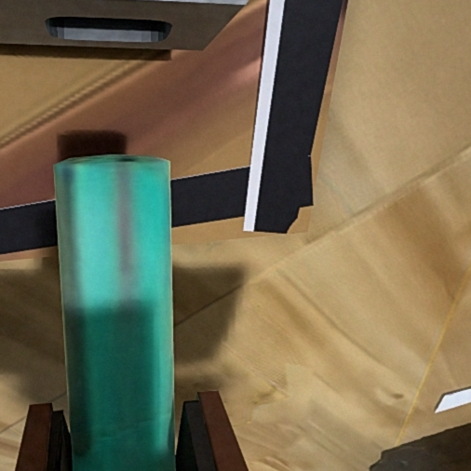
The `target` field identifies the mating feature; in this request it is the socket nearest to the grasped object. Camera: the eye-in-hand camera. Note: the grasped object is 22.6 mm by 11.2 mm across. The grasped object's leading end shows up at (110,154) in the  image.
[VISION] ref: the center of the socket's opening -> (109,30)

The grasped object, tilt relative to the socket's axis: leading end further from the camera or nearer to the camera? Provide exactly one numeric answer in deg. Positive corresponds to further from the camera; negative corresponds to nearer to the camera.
-1

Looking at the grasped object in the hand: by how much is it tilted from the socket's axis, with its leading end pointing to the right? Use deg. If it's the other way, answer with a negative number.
-2

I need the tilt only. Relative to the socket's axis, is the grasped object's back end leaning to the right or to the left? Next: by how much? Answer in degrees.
right, 2 degrees

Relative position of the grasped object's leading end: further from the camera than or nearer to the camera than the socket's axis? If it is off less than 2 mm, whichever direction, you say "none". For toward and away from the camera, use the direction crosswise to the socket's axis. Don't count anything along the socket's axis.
none

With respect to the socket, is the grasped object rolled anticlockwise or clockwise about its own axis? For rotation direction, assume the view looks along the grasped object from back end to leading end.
clockwise

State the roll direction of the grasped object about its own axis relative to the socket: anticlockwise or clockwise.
clockwise

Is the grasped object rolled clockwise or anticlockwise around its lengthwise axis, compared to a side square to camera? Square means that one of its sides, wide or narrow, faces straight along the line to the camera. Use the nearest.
clockwise
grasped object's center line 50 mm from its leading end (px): (120,388)
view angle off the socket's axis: 71 degrees
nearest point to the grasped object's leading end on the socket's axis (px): (109,154)
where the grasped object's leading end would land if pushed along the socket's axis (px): (110,29)
